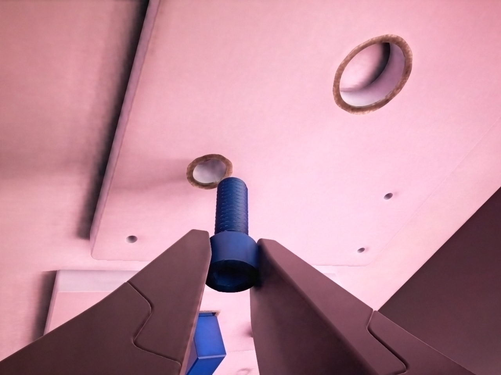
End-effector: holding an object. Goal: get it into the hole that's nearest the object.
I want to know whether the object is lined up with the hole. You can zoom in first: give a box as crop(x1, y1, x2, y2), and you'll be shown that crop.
crop(180, 120, 340, 280)
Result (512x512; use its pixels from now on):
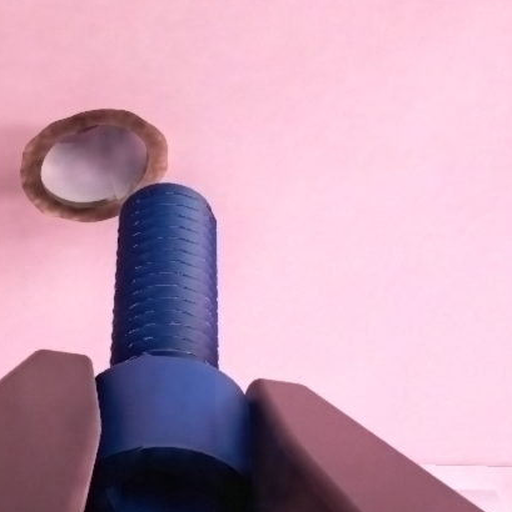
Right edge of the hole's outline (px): (147, 149)
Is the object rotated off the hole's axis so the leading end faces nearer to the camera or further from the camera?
Further
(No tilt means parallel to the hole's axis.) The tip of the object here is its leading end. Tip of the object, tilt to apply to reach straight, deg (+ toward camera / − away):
5.0°
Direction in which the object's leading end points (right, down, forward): [-0.02, -0.69, 0.73]
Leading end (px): (167, 219)
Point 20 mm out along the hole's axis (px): (153, 341)
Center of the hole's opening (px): (95, 167)
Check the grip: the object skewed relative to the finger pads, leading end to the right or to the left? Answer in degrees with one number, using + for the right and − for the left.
-0.2
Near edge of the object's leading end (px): (156, 183)
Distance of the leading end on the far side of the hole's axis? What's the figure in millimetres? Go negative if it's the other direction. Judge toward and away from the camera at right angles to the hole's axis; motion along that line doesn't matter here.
+1
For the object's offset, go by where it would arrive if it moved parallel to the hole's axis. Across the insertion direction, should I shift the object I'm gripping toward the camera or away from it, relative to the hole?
I should shift it toward the camera.
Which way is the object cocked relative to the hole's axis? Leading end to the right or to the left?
Right
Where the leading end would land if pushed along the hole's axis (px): (145, 160)
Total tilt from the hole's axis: 15.8°
